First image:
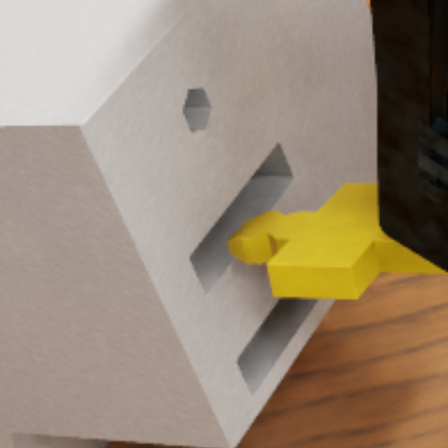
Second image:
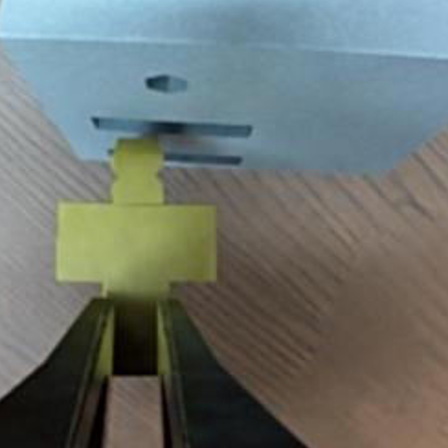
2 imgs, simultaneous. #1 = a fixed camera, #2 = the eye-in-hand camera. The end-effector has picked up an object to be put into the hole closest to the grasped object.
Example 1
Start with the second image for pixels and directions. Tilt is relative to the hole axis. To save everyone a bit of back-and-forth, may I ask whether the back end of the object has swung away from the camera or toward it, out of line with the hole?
Away
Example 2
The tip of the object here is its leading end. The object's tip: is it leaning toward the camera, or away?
toward
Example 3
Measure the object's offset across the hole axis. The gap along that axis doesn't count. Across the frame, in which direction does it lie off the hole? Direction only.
left
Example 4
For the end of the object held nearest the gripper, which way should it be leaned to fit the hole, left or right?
left
